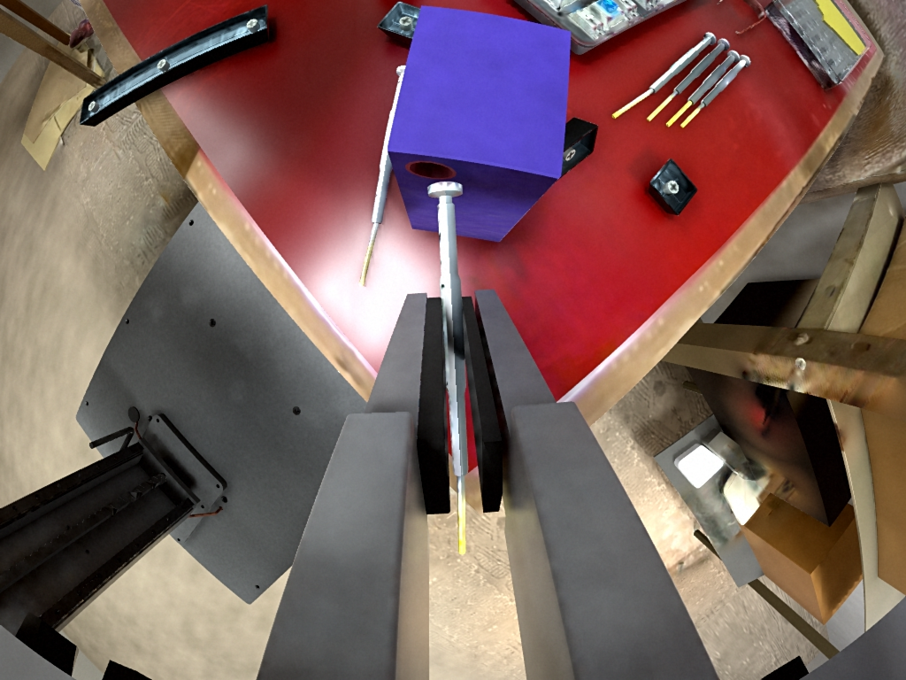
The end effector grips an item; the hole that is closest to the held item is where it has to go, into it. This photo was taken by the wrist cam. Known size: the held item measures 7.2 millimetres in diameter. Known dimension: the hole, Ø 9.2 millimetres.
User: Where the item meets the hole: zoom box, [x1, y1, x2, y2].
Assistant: [310, 160, 510, 360]
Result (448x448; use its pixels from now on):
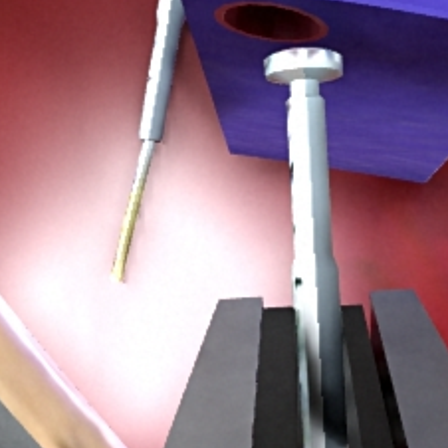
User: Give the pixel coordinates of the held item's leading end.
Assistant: [302, 55]
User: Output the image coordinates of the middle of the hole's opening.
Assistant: [271, 23]
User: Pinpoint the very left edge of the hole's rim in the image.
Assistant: [221, 16]
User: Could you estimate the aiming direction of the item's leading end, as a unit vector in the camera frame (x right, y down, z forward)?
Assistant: [-0.05, -0.99, -0.14]
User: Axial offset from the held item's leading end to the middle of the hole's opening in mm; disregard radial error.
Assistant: 3 mm
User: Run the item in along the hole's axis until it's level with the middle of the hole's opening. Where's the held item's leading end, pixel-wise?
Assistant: [307, 28]
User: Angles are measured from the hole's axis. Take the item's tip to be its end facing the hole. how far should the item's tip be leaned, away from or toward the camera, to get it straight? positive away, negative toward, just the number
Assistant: +3°
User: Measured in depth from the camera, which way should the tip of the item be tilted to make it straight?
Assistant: Away from the camera
